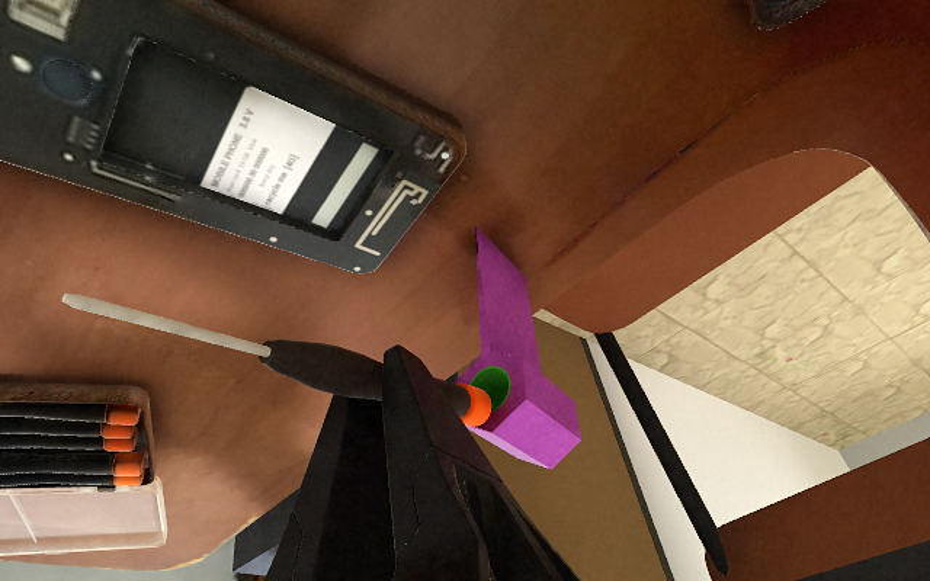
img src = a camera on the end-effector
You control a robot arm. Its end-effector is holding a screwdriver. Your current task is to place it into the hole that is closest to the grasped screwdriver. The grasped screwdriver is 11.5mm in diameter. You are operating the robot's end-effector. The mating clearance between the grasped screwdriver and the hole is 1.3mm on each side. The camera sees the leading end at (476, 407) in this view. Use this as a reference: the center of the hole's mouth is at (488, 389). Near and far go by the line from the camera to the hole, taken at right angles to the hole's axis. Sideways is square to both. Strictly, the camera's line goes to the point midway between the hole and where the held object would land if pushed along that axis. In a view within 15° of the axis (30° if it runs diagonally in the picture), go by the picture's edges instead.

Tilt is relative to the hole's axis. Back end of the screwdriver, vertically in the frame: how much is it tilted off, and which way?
8°, down
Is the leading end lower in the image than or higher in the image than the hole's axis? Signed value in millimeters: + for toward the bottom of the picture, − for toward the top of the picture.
6.6
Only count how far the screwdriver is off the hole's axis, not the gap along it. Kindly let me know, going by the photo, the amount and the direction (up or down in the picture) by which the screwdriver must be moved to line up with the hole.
Up, 6.6 mm
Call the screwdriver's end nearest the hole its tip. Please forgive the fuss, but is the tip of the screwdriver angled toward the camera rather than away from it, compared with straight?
No
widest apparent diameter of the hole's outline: 46 px
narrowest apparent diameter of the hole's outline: 36 px
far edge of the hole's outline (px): (474, 380)
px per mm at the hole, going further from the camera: 2.5
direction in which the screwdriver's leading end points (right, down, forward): [0.48, 0.28, 0.83]
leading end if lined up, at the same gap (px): (483, 385)
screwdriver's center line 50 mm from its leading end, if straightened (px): (368, 337)
